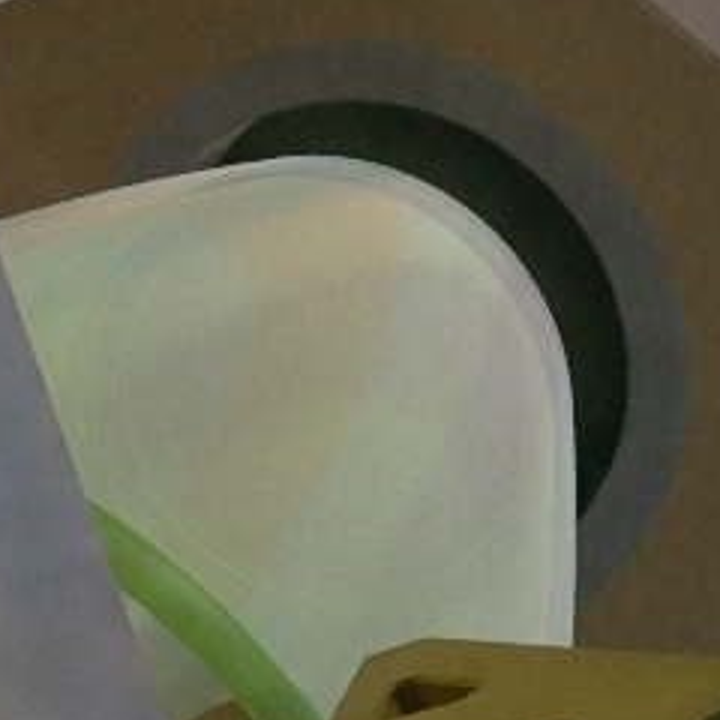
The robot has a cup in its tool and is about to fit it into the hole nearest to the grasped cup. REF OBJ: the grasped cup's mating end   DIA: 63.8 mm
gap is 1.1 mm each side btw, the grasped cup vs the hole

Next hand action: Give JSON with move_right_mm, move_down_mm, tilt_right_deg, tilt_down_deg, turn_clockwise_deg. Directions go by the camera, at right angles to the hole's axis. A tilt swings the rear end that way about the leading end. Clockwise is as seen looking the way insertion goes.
{"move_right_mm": 0.0, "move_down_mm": 0.5, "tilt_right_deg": -3, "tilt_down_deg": 3, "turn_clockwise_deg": 0}
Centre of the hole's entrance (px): (365, 356)
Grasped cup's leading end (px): (327, 395)
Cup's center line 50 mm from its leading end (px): (205, 543)
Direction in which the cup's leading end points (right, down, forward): [0.27, -0.12, 0.96]
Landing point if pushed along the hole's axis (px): (365, 352)
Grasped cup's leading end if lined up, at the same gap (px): (327, 399)
